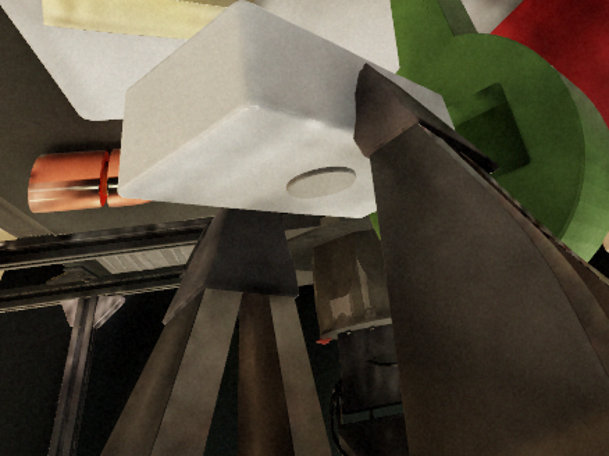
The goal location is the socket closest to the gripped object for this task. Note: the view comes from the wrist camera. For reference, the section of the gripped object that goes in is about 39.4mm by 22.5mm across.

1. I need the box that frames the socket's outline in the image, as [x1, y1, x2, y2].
[391, 80, 532, 213]
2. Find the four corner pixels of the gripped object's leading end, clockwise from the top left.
(344, 148), (443, 94), (471, 167), (361, 219)
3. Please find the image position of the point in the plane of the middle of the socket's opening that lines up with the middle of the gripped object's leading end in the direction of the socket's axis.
(429, 166)
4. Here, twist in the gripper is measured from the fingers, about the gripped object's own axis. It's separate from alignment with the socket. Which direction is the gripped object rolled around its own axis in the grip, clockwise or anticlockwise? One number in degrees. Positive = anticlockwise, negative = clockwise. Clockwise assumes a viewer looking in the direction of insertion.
-10
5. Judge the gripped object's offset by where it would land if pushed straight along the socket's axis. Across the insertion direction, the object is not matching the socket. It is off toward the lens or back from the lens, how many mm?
Back from the lens, 6 mm.
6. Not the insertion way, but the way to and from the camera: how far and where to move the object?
6 mm closer to the camera
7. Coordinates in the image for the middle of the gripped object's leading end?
(401, 157)
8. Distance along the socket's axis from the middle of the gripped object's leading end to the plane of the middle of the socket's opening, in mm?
15 mm
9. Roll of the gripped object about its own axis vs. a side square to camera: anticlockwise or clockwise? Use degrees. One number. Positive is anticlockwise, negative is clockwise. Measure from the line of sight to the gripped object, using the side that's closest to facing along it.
35
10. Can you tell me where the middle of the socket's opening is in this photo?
(453, 147)
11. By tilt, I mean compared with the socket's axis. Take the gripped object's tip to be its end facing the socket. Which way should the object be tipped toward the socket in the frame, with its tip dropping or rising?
dropping
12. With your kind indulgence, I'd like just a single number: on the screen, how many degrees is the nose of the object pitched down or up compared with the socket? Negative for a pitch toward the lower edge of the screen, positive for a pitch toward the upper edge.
+2°
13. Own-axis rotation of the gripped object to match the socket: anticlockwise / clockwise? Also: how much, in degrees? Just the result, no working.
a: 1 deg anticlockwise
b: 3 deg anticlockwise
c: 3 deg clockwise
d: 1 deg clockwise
c
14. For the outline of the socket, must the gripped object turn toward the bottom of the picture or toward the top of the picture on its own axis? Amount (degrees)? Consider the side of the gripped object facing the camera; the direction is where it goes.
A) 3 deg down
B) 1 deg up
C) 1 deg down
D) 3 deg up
A
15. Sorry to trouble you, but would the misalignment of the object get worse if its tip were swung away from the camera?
Yes
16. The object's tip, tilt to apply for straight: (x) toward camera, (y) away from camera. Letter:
x
